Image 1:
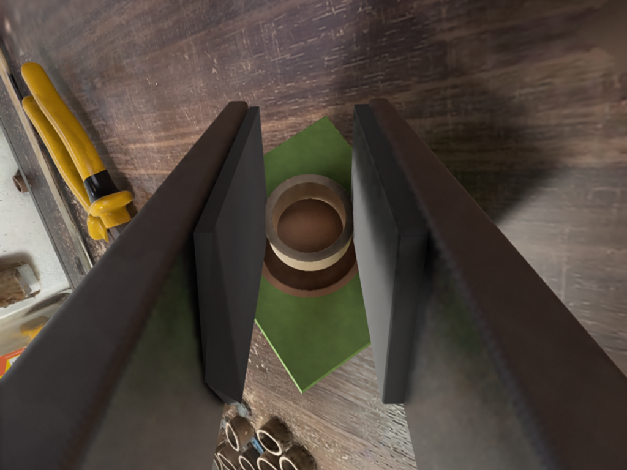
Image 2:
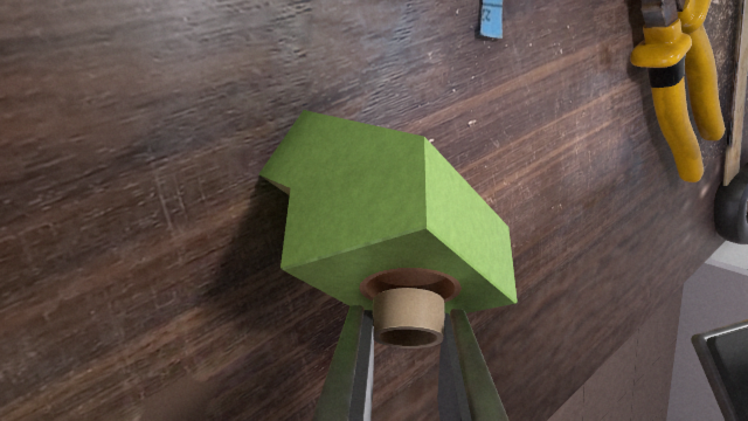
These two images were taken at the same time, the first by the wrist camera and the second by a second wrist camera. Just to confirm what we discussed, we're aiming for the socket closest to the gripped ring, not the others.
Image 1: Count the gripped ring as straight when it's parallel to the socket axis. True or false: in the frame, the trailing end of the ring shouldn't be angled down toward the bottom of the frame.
False
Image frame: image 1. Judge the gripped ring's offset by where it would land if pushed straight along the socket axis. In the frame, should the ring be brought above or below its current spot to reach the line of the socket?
Below
